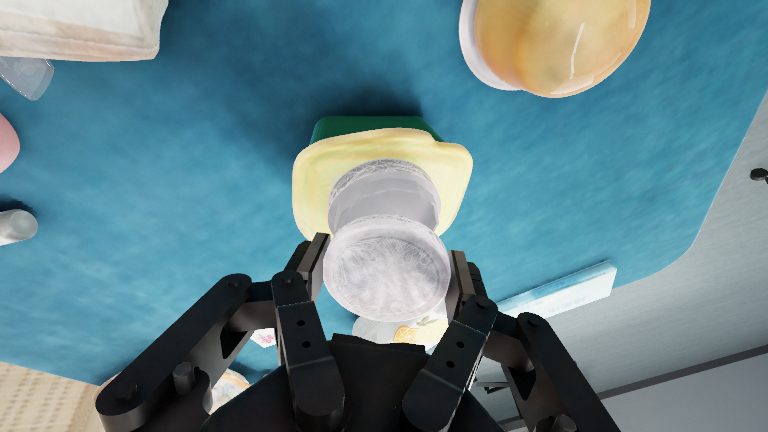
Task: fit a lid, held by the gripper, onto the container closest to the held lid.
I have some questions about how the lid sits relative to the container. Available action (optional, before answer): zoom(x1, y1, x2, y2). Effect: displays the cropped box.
zoom(280, 160, 470, 350)
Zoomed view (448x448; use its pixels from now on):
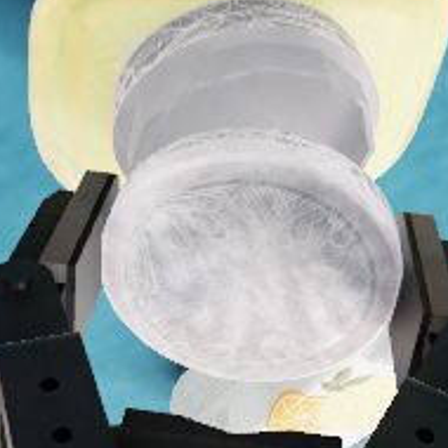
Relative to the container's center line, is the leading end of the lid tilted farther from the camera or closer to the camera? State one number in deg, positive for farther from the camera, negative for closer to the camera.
+15
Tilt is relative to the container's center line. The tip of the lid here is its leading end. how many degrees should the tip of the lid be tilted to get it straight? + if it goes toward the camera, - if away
+15°
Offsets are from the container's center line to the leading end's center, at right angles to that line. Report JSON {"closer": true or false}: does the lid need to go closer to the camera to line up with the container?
{"closer": true}
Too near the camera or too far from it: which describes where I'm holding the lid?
Too far from it.
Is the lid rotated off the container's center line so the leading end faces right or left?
right
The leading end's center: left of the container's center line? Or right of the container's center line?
left
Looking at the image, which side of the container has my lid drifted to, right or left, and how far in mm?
Left, 5 mm
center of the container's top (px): (255, 160)
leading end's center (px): (252, 250)
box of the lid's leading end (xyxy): [109, 127, 399, 351]
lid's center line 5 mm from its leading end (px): (250, 265)
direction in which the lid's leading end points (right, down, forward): [0.08, -0.54, 0.84]
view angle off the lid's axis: 41°
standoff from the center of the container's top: 1.9 cm
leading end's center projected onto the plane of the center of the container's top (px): (238, 184)
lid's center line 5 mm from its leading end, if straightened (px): (256, 269)
